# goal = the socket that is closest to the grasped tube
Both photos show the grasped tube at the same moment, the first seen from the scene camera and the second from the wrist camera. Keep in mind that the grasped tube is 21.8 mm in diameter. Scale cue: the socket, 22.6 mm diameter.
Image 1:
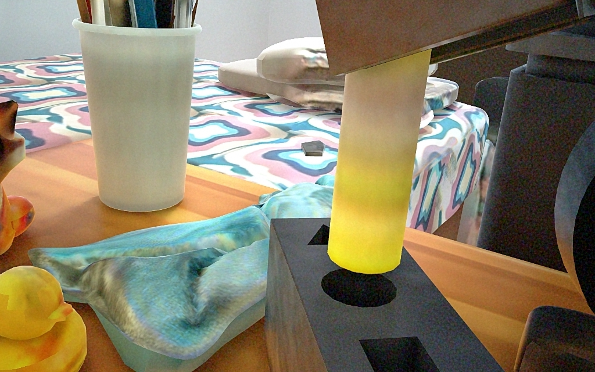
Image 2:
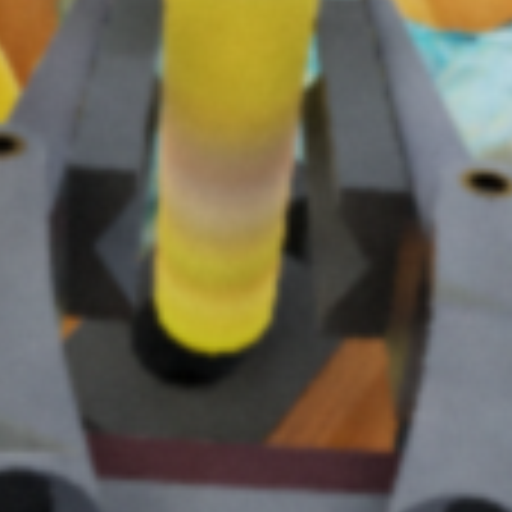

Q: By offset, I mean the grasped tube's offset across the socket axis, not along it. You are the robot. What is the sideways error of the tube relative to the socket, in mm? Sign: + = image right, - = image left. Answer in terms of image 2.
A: +4.1 mm
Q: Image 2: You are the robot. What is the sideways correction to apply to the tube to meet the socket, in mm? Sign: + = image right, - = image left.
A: -4.1 mm
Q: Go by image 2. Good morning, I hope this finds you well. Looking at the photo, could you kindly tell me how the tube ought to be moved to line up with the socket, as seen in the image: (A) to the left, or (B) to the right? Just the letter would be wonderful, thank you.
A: A
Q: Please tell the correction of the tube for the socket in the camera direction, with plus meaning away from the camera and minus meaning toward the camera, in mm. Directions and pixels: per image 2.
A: -2.9 mm
